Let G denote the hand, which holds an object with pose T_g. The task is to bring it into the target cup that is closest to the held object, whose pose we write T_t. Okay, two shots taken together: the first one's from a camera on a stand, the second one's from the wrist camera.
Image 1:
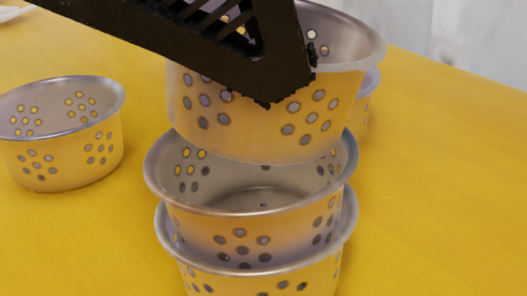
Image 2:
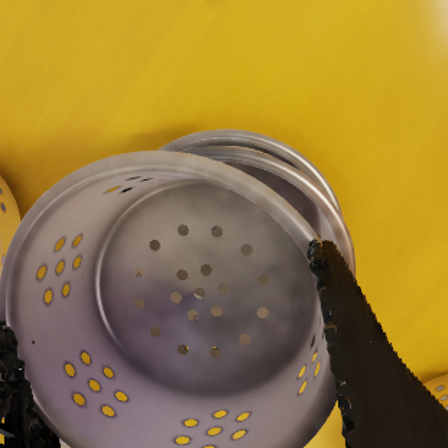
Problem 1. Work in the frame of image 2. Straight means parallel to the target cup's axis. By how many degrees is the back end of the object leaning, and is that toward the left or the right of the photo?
8°, toward the left.

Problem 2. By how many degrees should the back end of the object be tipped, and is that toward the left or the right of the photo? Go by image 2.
8°, toward the right.

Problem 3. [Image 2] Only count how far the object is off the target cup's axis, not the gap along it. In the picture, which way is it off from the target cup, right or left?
left

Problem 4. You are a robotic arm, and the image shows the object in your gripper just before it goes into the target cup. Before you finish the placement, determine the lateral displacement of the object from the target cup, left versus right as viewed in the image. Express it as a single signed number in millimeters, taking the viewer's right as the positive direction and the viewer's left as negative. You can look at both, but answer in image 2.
-4.1 mm

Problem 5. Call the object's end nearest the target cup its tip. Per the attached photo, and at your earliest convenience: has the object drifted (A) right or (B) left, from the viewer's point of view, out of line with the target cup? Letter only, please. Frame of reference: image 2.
B

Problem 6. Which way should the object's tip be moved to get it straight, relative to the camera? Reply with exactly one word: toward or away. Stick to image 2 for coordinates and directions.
toward
